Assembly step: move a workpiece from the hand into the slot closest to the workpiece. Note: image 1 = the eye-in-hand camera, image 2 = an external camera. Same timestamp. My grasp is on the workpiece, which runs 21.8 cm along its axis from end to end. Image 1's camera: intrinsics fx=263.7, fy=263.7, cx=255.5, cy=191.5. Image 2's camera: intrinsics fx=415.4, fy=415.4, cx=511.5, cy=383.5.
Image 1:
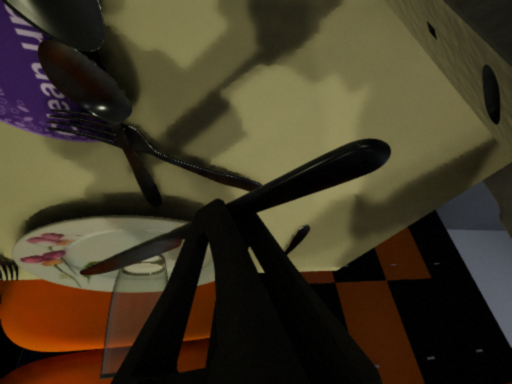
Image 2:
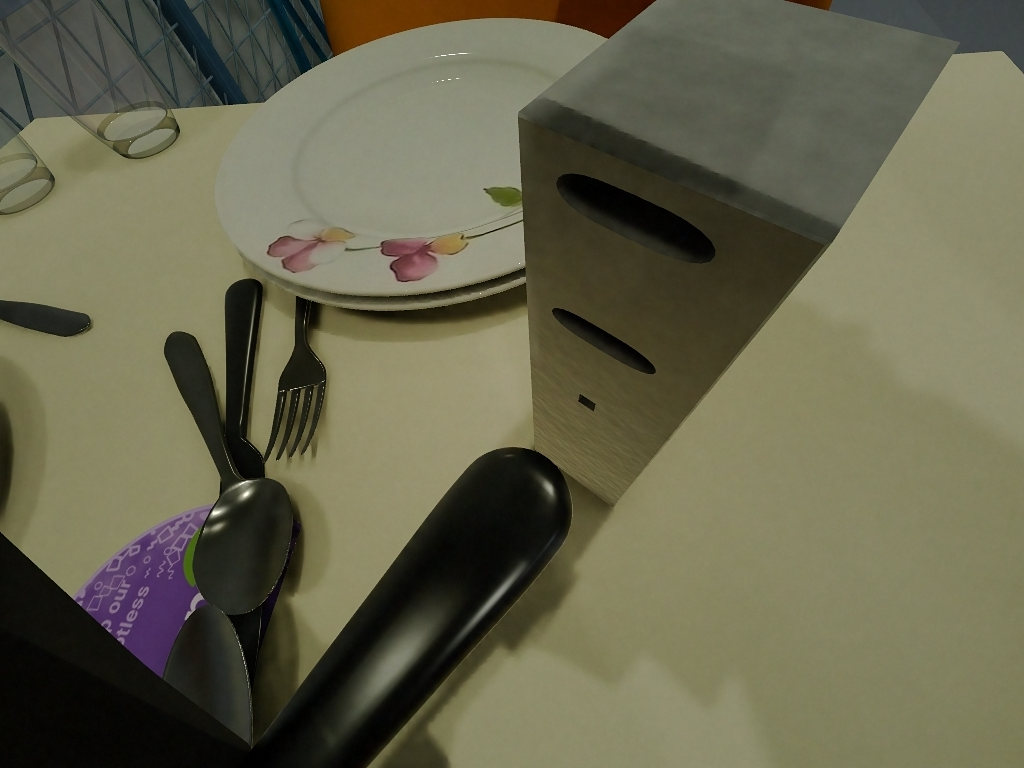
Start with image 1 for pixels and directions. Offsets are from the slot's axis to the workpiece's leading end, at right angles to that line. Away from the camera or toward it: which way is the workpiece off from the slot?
away
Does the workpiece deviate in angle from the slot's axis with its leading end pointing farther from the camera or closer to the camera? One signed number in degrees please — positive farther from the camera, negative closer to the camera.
-2
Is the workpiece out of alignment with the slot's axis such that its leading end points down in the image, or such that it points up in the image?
down
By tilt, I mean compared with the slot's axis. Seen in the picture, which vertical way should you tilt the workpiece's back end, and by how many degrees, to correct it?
Down, 5°
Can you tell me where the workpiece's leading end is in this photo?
(389, 146)
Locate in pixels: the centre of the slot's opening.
(491, 97)
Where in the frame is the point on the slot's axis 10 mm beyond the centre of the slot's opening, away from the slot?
(444, 121)
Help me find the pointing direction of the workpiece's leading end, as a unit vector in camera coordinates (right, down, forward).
[0.76, -0.35, -0.54]
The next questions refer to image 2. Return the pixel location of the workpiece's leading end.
(548, 458)
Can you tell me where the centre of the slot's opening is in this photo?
(601, 340)
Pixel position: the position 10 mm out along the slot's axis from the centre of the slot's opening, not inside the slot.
(571, 376)
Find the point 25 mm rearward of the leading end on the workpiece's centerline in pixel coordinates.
(456, 576)
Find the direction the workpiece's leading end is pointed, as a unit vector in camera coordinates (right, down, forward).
[0.63, -0.74, 0.23]
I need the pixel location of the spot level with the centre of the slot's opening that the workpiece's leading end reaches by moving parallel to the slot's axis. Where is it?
(621, 365)
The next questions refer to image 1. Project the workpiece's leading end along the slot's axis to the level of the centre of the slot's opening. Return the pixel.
(482, 98)
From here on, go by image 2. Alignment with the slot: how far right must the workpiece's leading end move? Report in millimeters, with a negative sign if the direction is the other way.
-6
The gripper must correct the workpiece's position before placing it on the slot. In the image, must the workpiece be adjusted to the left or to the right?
To the left
